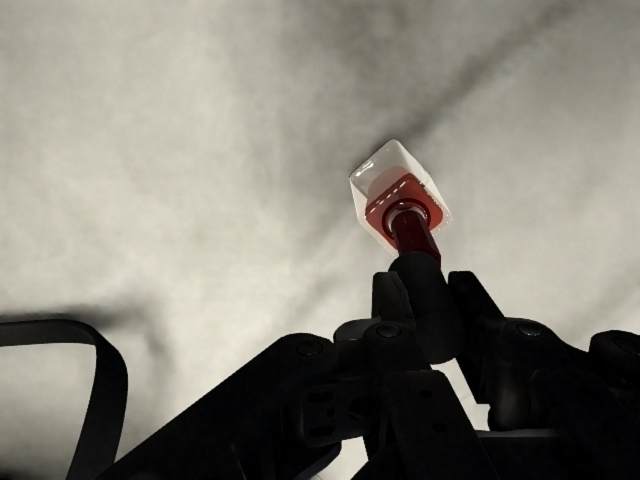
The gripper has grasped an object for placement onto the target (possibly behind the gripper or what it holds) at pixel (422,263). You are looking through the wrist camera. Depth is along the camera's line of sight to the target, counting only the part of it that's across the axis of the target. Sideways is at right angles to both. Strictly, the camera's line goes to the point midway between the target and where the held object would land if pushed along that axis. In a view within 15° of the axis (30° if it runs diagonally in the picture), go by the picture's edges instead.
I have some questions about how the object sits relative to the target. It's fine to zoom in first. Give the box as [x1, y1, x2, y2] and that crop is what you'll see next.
[340, 200, 500, 360]
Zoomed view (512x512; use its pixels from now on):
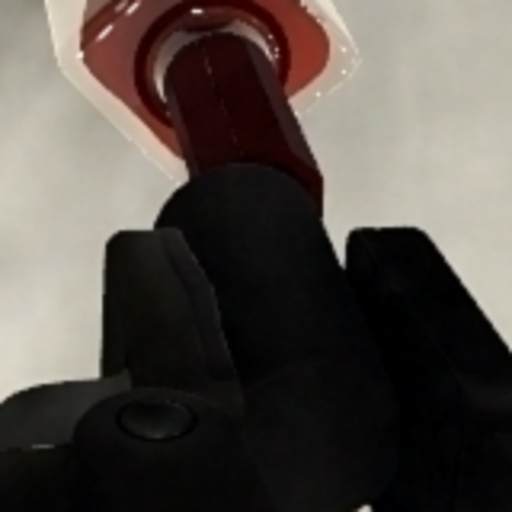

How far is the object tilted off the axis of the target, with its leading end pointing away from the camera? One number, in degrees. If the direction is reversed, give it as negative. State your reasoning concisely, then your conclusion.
If it were straight, the object would be seen about 33° from end-on
It's seen about 32° from end-on
Its tail end leans 33 - 32 = 1° closer to the camera, so its leading end points farther from the camera
So: 1

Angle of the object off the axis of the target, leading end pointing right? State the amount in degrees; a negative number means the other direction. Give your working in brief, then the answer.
Leading end at x=235, y=237
30 mm back along its center line: x=295, y=416
If it were straight, that would be at x=298, y=420
The difference has a component of 1.5 px left
At about 11.97 px/mm, that's 1.5 / 11.97 = 0.1 mm
Its tail end leans asin(0.1 / 30) = 0° that way
So: 0
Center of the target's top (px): x=264, y=203
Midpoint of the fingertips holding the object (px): x=257, y=325
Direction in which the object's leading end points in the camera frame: [-0.02, -0.45, 0.89]
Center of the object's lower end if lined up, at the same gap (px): x=272, y=225
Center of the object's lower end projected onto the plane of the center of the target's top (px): x=228, y=215
